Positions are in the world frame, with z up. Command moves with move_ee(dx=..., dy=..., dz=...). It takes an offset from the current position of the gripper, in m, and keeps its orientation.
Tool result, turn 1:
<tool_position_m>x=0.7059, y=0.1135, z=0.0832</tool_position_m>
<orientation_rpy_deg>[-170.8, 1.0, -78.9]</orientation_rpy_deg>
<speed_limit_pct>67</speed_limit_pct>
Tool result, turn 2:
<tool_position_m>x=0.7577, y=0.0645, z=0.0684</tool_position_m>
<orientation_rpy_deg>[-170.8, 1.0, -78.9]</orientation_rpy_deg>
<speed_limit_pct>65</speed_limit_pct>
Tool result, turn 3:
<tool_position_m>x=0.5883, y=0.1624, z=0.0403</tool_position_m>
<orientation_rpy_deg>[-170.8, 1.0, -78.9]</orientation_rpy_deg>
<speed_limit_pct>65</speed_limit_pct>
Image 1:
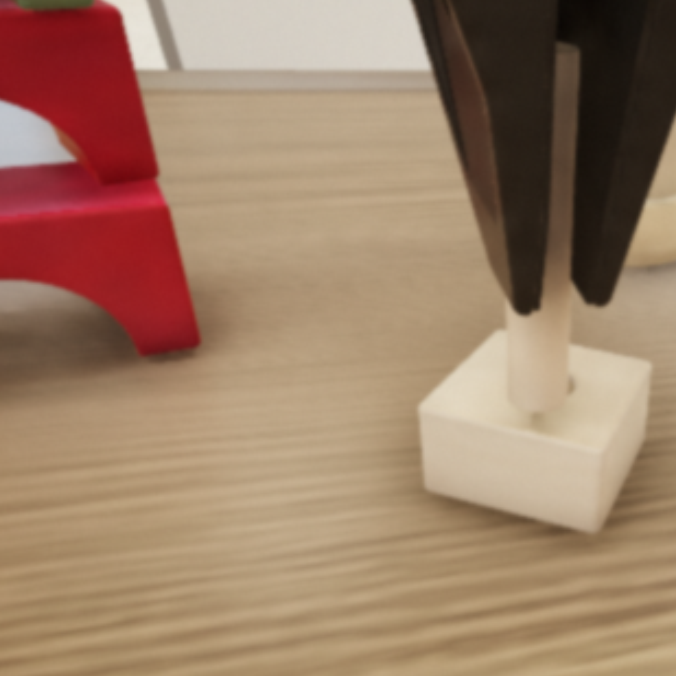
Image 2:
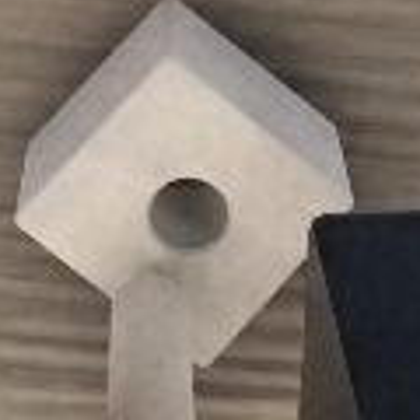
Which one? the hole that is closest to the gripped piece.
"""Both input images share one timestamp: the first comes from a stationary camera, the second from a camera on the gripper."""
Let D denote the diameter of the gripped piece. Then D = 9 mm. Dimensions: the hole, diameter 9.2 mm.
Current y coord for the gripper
0.1624

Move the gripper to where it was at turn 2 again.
move_ee(dx=0.1694, dy=-0.0979, dz=0.0281)

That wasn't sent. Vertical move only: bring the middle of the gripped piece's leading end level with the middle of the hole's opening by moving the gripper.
move_ee(dx=0.0000, dy=0.0000, dz=-0.0032)
